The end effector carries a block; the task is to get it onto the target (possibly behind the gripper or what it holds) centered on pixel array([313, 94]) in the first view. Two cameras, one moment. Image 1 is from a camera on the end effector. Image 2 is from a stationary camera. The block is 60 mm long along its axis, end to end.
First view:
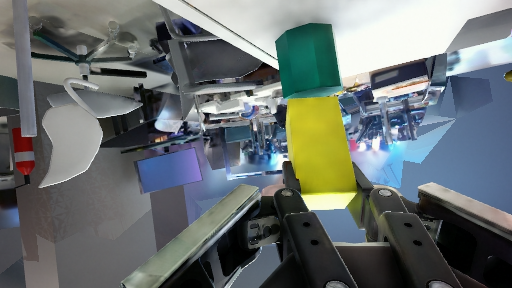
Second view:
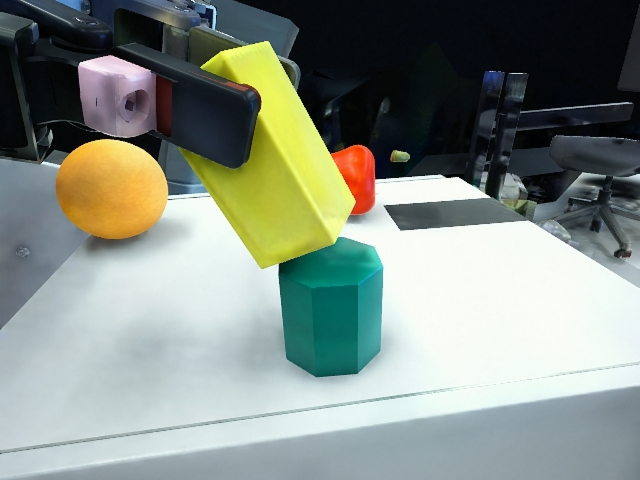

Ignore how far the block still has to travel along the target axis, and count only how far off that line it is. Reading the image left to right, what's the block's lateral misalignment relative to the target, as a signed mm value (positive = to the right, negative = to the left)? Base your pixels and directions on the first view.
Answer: -4.1 mm
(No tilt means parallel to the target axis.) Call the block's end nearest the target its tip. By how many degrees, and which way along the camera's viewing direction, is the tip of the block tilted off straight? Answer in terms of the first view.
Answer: 27° away from the camera
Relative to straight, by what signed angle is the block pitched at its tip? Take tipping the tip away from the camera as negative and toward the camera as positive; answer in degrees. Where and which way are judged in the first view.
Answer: -27°
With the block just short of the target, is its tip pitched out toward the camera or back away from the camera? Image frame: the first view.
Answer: Back away from the camera
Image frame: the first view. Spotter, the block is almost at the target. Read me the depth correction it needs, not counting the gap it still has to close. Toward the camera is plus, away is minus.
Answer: -5.8 mm
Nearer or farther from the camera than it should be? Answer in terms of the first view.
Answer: nearer
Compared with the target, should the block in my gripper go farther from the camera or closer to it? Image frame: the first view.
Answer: It should go farther from the camera.
